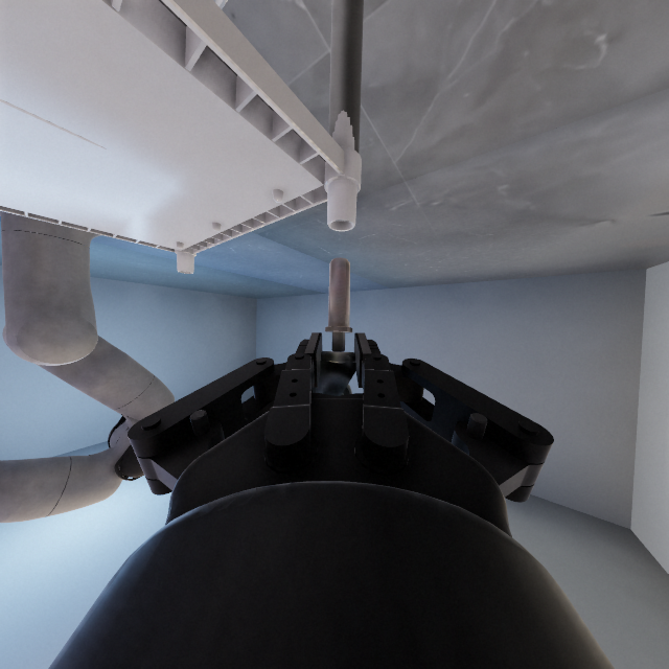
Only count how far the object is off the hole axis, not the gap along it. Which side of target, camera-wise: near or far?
Near.

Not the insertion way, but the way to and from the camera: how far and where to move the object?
2.9 mm farther from the camera

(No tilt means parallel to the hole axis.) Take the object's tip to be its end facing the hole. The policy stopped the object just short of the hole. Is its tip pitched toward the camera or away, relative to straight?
Its tip is pitched away from the camera.

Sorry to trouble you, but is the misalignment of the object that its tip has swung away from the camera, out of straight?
Yes
